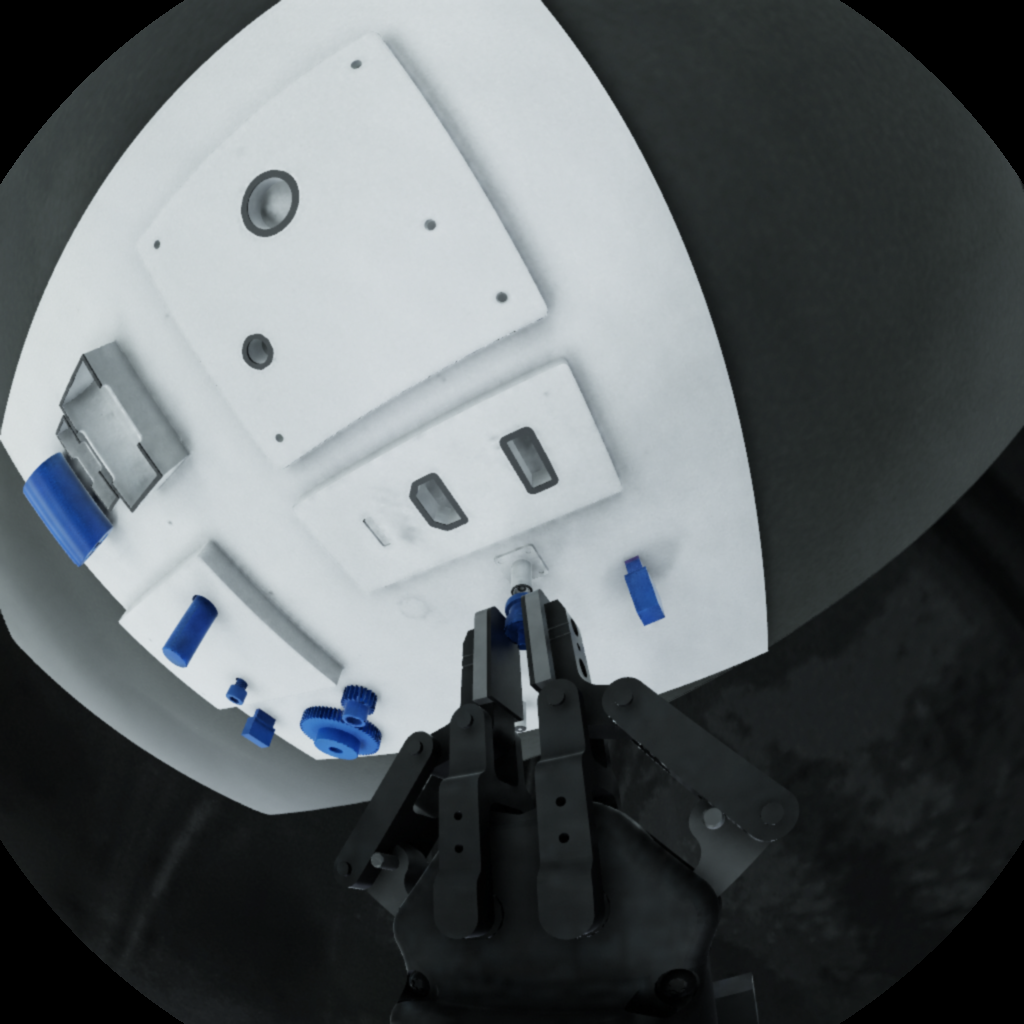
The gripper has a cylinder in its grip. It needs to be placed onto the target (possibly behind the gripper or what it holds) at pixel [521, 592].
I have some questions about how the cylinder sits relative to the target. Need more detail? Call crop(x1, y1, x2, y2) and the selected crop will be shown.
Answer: crop(460, 570, 570, 680)
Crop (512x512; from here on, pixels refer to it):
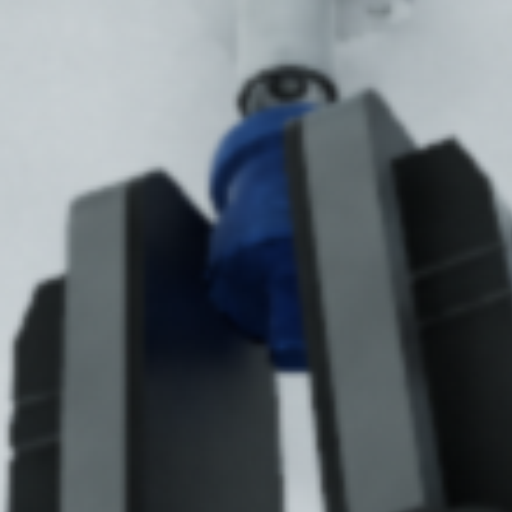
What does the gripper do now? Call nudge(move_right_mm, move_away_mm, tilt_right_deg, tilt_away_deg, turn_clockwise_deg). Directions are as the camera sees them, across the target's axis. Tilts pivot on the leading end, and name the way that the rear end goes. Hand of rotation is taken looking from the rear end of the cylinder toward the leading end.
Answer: nudge(-0.6, -3.0, 1, 6, 0)
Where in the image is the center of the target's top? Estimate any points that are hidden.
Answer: (288, 105)
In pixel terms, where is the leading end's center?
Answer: (296, 166)
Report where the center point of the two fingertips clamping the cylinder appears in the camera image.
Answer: (281, 276)
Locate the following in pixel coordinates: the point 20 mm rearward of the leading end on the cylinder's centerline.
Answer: (293, 339)
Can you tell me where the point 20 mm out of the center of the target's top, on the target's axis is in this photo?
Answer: (291, 289)
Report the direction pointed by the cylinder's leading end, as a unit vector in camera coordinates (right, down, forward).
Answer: [0.03, -0.47, 0.88]
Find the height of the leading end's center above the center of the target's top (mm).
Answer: 4.2 mm
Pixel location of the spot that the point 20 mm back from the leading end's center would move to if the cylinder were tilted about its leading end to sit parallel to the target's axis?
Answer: (301, 356)
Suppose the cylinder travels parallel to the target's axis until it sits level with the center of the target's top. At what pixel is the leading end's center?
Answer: (296, 130)
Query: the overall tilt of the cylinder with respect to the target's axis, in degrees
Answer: 6°
